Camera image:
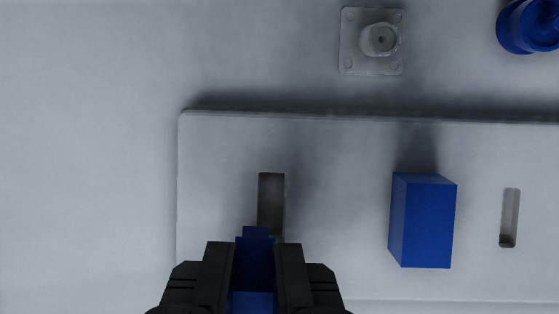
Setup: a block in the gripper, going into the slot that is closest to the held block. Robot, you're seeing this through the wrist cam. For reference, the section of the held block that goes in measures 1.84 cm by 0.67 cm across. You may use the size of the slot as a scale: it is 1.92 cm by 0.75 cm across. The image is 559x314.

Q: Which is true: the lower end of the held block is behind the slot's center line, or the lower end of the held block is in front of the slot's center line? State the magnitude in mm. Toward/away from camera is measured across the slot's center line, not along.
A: 12.2 mm behind
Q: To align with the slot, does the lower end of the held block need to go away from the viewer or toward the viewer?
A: toward
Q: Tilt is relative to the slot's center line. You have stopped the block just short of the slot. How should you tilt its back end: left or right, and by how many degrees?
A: Right, 2°
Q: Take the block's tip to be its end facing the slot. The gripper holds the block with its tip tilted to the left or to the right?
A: The tip is tilted to the right.
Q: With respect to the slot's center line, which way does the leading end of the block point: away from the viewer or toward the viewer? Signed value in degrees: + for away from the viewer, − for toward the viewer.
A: -10
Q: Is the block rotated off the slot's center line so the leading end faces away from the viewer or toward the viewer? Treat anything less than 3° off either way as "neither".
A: toward
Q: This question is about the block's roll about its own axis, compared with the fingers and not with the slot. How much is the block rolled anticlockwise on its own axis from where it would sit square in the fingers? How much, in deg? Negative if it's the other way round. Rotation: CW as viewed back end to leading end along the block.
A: -1
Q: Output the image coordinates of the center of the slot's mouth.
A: [271, 209]
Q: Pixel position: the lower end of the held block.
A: [254, 258]
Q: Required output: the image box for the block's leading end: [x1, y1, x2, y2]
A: [240, 225, 268, 289]
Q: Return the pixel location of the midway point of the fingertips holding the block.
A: [253, 292]
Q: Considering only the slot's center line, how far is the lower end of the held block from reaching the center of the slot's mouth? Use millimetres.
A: Can't tell exactly when looking along the axis: probably 0 to 8 mm. A look from the side would help.
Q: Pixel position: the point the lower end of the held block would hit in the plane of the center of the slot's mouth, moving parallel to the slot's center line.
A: [254, 255]
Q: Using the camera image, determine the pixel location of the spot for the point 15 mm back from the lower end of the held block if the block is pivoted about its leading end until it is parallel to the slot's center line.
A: [254, 277]
